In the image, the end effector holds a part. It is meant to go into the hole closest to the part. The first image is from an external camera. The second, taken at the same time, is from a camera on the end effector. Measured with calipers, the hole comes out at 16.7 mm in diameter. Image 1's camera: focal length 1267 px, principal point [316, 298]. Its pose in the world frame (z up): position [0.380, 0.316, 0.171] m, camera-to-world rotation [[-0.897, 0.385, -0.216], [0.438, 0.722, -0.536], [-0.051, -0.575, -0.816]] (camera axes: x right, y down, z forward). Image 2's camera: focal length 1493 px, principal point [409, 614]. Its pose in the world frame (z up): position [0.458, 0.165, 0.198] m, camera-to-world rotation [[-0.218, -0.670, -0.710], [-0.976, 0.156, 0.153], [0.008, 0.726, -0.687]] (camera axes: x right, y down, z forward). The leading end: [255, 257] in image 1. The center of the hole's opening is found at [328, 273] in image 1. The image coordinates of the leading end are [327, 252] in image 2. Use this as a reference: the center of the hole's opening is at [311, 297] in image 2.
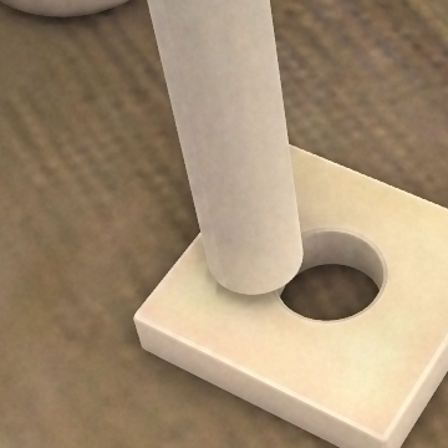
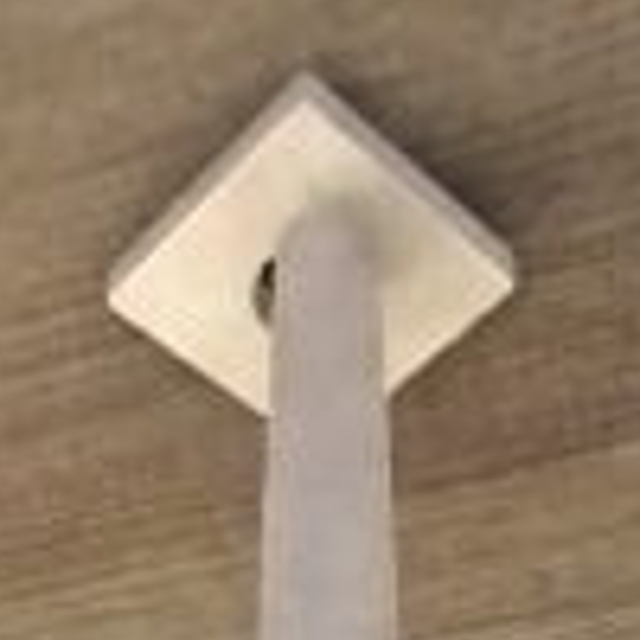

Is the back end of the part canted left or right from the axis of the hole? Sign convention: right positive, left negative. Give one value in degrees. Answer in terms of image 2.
1
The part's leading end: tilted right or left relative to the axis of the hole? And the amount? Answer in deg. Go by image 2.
left, 1°
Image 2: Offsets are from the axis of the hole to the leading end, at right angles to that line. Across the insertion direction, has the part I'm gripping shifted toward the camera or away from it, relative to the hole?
It has shifted toward the camera.
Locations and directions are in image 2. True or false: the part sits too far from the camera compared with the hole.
False
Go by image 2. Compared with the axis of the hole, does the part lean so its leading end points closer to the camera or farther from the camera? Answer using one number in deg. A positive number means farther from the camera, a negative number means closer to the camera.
0
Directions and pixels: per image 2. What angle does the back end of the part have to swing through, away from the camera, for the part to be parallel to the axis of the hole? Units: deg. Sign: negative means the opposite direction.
0
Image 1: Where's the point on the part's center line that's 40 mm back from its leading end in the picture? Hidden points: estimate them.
[225, 66]
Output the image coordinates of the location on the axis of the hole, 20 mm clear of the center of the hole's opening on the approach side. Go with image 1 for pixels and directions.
[322, 192]
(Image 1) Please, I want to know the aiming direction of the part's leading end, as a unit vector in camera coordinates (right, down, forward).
[0.06, 0.59, 0.80]
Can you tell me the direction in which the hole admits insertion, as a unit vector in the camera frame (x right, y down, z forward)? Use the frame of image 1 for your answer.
[0.05, 0.58, 0.82]
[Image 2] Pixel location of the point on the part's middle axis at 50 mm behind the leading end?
[325, 485]
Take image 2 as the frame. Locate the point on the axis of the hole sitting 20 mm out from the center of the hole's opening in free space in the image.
[306, 380]
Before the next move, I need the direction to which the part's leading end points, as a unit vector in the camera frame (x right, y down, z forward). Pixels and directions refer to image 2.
[-0.03, -0.72, 0.69]
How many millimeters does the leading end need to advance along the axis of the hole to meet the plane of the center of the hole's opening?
4.4 mm
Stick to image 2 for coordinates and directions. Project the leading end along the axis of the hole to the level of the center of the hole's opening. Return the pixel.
[328, 235]
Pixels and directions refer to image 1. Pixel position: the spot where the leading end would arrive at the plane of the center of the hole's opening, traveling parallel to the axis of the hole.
[258, 274]
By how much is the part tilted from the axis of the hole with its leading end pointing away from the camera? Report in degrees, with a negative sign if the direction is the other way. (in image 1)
-1
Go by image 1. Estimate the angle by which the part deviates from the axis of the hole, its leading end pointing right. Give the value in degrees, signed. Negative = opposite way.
0
